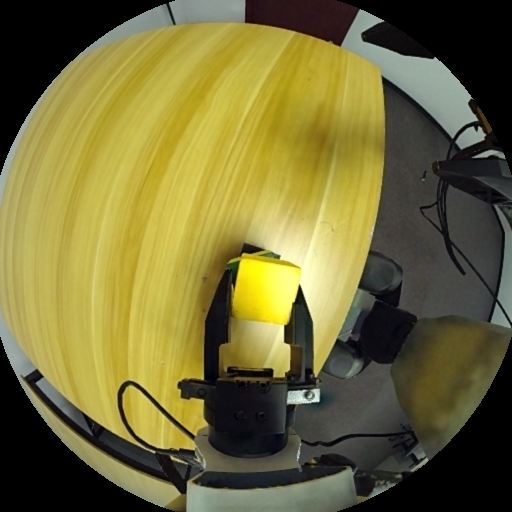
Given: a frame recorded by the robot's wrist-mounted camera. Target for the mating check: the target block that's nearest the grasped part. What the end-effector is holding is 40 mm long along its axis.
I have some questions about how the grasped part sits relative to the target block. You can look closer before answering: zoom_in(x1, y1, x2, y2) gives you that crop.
zoom_in(190, 210, 320, 340)
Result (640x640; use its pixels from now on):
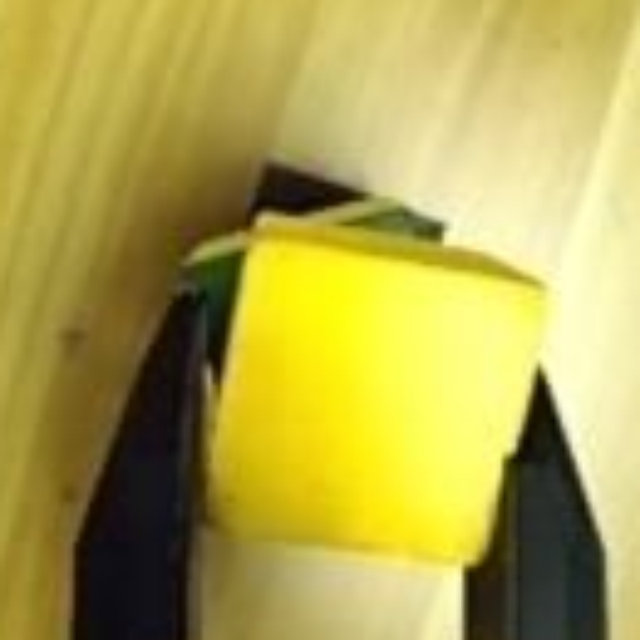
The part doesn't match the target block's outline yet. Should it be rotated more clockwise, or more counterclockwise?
It should be rotated more counterclockwise.
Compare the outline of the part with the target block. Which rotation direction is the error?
Clockwise
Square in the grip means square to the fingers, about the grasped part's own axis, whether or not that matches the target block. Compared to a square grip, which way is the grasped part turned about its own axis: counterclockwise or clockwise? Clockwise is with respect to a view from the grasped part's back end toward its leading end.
Clockwise
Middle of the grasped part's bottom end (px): (351, 346)
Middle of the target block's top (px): (326, 349)
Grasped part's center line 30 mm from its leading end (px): (367, 391)
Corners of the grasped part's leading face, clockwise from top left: (260, 208), (485, 251), (436, 473), (219, 436)
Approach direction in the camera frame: [-0.04, -0.06, 1.00]
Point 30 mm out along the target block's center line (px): (336, 392)
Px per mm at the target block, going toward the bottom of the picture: 5.9
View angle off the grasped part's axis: 12°
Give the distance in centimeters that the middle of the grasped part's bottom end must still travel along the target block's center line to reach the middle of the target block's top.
Can't tell exactly from nearly end-on: roughly 0.00 to 1.20 cm. A side view would help.
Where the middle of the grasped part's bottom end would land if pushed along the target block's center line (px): (351, 345)
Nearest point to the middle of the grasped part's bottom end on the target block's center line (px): (326, 349)
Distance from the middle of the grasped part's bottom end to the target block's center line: 0.43 cm
